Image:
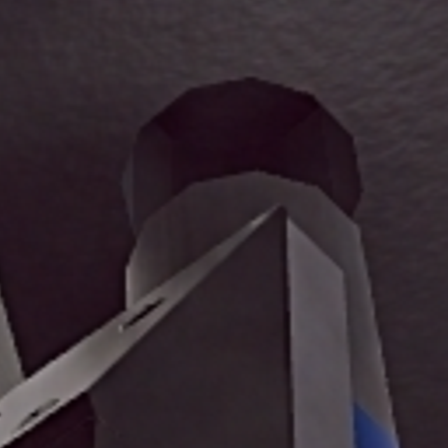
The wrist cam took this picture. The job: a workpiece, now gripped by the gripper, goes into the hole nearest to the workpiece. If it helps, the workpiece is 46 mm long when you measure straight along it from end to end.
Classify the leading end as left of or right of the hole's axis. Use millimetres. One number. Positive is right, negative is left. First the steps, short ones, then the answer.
Leading end at [247, 272], hole at [242, 186]
Gap along the axis ≈ 12.9 mm
Pushed straight in, it lands at [240, 196]
Its miss has a component of 3.1 px left
Scale that way ≈ 11.71 px/mm
Offset = 3.1 / 11.71 = 0.3 mm
Answer: -0.3
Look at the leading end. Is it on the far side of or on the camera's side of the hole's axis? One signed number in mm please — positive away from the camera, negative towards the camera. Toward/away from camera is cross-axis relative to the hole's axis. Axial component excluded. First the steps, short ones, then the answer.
Leading end at [247, 272], hole at [242, 186]
Gap along the axis ≈ 12.9 mm
Pushed straight in, it lands at [240, 196]
Its miss has a component of 9.7 px away from the camera
Scale that way ≈ 10.28 px/mm
Offset = 9.7 / 10.28 = 0.9 mm
Answer: +0.9
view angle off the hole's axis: 29°
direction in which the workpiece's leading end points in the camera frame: [-0.01, -0.58, 0.82]
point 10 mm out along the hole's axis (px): [247, 244]
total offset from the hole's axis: 1.0 mm
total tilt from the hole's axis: 3°
